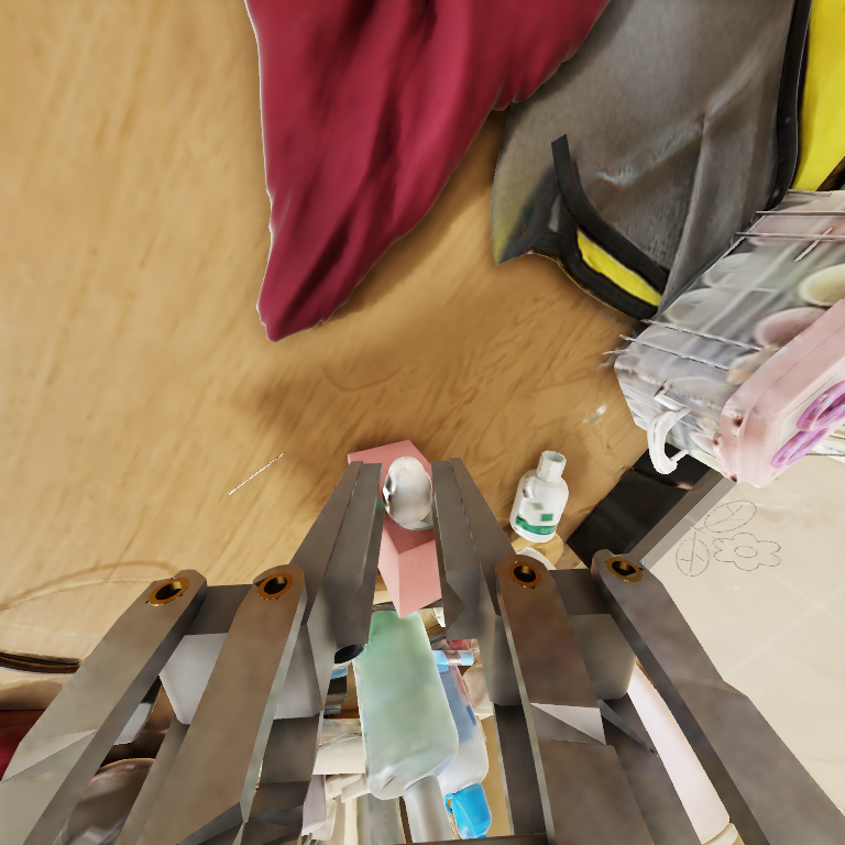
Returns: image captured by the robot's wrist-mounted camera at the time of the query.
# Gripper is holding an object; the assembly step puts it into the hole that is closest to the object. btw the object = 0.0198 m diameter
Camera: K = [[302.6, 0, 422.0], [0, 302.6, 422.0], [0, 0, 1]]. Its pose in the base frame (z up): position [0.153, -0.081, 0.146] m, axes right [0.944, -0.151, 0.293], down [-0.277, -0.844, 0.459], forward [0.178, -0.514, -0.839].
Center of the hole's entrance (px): (418, 508)
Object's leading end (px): (408, 501)
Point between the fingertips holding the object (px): (407, 488)
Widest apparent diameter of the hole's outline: 49 px
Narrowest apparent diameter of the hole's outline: 35 px
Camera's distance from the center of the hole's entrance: 13.2 cm
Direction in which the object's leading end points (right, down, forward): [-0.03, 0.57, 0.82]
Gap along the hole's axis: 0.004 m
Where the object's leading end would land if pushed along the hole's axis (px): (408, 509)

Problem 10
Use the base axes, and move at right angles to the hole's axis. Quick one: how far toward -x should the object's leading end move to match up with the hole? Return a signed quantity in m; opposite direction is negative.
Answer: -0.004

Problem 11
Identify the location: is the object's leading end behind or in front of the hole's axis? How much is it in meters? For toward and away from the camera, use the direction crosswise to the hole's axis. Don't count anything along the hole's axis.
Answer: 0.000 m

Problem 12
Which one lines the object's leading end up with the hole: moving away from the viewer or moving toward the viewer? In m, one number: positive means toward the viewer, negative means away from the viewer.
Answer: 0.000

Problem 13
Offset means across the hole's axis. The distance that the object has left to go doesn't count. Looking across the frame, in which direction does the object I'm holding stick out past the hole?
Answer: To the left.

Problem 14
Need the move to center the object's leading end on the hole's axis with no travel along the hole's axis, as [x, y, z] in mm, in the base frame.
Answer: [4.2, -0.8, 1.0]

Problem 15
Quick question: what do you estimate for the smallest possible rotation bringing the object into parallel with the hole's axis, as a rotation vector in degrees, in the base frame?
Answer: [-25, 5, -7]

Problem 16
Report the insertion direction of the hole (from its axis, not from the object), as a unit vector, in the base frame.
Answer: [-0.18, -0.98, 0.00]

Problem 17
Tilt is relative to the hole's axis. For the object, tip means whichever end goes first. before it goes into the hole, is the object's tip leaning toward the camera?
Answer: no

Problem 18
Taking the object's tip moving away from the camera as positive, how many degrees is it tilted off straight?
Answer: 27°
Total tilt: 27°
